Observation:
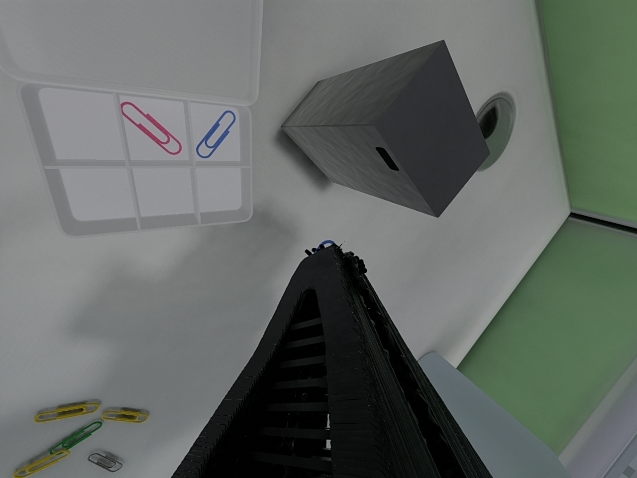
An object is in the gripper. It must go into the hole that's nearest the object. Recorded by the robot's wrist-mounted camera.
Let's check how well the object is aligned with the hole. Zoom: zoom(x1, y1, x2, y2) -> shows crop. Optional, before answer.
zoom(320, 110, 470, 260)
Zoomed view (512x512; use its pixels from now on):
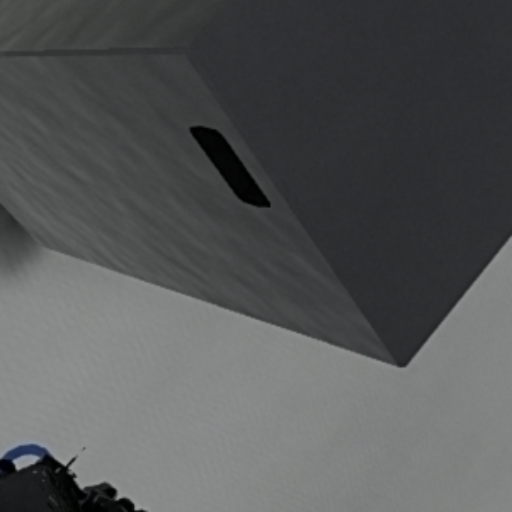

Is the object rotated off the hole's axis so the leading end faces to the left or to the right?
left

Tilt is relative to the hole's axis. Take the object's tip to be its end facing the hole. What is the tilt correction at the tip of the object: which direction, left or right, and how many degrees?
Right, 4.1°

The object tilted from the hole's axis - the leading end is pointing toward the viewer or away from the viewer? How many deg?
4.0° toward

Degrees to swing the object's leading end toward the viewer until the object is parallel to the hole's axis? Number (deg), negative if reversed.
-4.0

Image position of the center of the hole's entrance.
(230, 167)

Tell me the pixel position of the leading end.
(46, 448)

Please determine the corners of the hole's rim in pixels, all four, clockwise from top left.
(184, 124), (217, 127), (275, 210), (242, 203)

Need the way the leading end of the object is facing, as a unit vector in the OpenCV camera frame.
[0.57, -0.82, -0.05]

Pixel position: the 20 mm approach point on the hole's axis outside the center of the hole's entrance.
(106, 318)

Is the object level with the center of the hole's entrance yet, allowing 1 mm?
no

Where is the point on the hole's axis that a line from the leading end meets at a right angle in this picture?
(19, 426)

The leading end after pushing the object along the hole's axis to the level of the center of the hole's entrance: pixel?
(257, 189)
